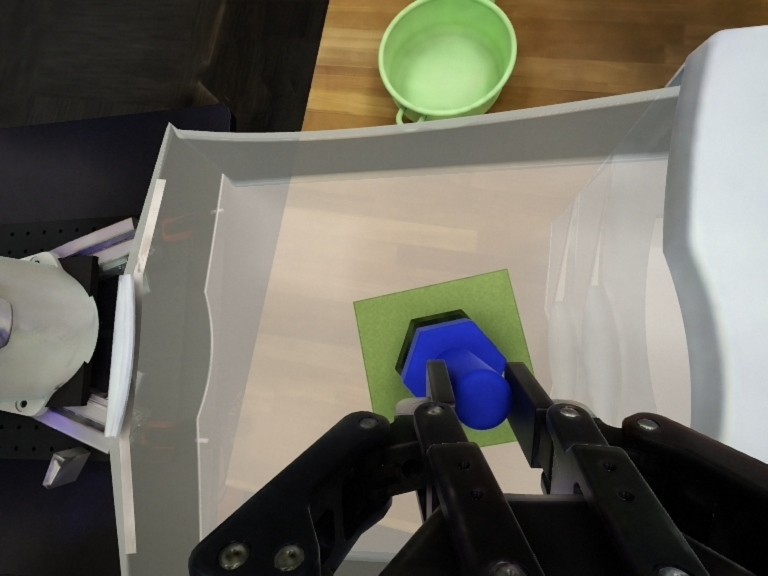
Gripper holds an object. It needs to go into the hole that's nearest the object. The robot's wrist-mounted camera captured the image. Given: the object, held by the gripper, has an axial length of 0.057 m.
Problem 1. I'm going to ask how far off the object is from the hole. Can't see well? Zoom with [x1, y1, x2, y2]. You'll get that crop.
[320, 280, 520, 480]
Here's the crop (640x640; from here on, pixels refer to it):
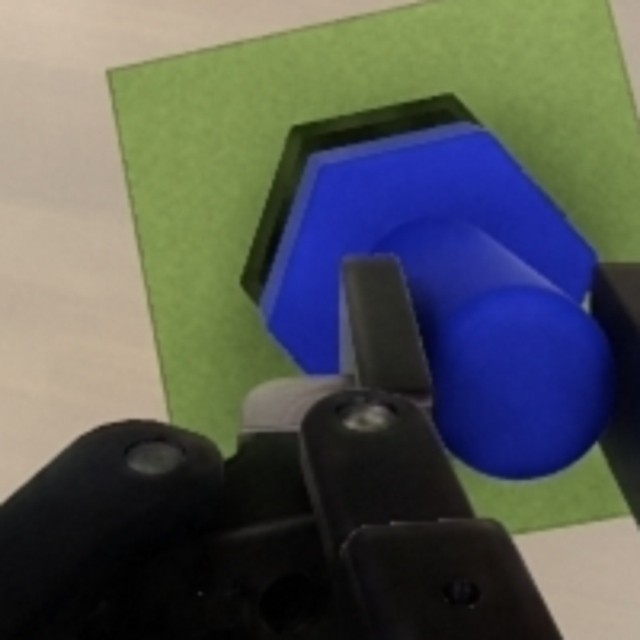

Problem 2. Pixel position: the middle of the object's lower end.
(415, 273)

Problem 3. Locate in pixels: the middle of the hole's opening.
(402, 252)

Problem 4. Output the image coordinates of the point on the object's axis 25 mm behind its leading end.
(456, 315)

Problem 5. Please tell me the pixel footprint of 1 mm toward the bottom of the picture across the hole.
6.3

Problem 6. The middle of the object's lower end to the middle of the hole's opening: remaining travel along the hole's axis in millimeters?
Can't tell exactly from nearly end-on: probably 0 to 12 mm. A side view would help.

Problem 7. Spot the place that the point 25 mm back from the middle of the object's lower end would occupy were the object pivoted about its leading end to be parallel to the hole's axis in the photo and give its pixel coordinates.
(416, 277)

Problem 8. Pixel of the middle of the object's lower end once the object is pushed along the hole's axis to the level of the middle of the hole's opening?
(414, 271)

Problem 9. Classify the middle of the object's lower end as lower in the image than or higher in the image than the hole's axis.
lower

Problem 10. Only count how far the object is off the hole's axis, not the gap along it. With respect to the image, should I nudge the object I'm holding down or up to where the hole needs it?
up

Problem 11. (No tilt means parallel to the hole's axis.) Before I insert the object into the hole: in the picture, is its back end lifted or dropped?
Dropped

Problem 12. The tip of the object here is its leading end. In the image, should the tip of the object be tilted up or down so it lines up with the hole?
down

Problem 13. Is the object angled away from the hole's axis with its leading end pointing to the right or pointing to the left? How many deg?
12° left

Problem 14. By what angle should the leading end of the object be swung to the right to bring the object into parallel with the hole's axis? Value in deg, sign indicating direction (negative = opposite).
12
